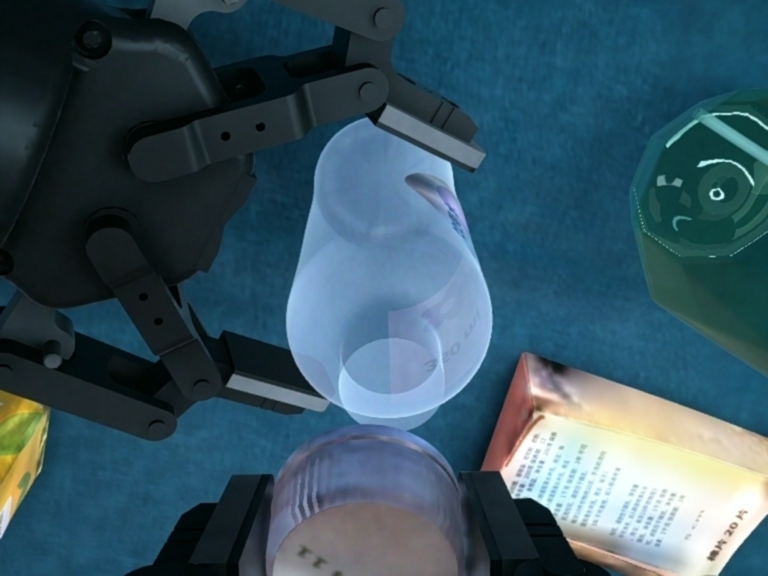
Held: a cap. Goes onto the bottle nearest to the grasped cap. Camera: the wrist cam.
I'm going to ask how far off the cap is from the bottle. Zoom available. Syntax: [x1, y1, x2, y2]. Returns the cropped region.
[140, 186, 530, 576]
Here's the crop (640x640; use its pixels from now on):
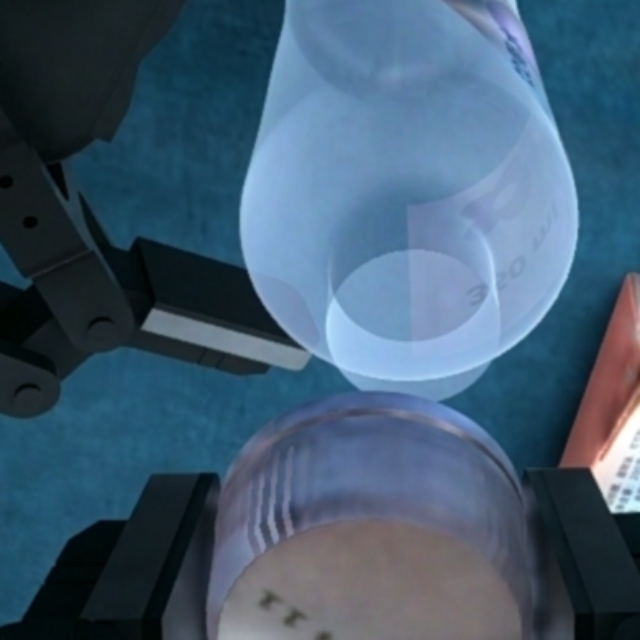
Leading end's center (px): [371, 517]
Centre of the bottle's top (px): [413, 329]
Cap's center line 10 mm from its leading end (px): [371, 582]
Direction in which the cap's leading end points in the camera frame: [-0.02, -0.43, 0.90]
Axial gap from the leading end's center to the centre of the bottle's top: 51.5 mm
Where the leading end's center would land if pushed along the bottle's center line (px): [369, 299]
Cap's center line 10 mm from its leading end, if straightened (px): [371, 577]
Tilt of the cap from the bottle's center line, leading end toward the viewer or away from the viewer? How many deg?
3.9° toward
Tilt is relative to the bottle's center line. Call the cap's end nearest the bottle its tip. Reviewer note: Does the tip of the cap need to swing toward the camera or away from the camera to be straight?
The tip needs to swing 3.9° away from the camera.
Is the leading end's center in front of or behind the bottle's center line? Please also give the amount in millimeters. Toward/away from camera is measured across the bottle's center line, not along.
5.0 mm in front
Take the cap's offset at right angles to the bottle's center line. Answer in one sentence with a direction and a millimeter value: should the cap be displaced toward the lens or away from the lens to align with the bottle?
It should be displaced 5.0 mm away from the lens.
